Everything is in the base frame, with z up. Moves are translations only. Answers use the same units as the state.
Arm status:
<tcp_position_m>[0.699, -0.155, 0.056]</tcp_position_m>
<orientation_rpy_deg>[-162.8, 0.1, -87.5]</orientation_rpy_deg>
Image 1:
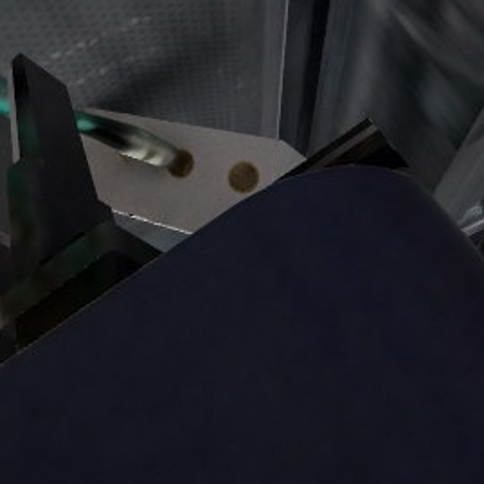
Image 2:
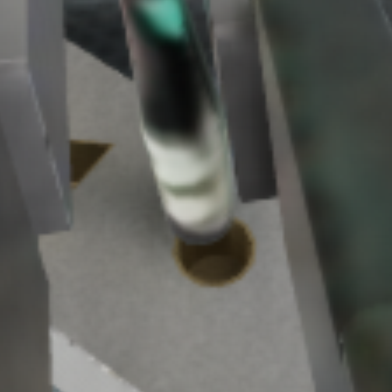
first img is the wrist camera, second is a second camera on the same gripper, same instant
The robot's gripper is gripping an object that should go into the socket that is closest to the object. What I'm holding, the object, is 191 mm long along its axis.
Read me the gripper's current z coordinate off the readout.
0.056 m
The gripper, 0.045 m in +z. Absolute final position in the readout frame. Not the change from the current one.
[0.699, -0.155, 0.101]
